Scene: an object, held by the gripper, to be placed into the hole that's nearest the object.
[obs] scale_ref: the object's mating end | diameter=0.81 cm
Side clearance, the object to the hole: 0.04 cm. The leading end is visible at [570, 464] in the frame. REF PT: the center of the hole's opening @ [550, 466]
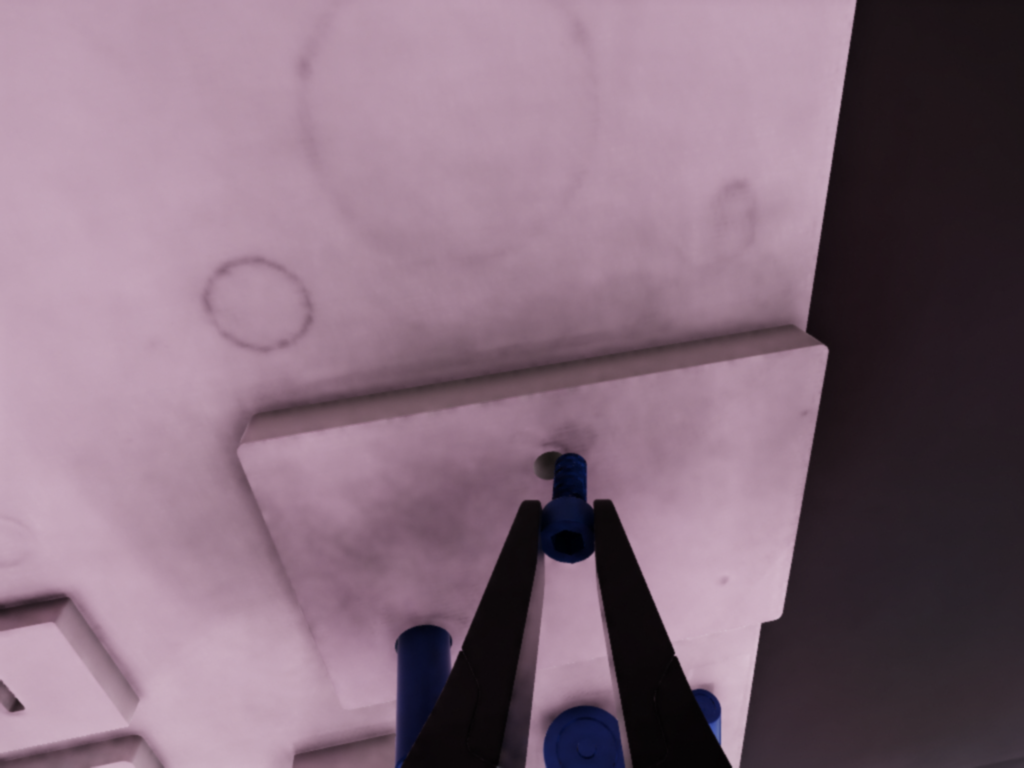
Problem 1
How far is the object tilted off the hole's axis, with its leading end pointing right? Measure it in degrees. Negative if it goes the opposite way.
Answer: 15

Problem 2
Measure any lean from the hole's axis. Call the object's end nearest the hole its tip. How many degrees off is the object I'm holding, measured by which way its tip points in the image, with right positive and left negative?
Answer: 15°
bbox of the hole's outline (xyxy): [534, 451, 567, 479]
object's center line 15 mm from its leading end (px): [569, 502]
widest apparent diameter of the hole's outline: 34 px
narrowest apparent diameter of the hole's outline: 27 px
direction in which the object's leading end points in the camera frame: [0.11, -0.48, 0.87]
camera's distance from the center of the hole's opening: 15.6 cm
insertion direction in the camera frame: [-0.15, -0.47, 0.87]
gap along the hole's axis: 3.6 mm
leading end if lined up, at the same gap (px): [553, 474]
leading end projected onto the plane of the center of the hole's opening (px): [567, 456]
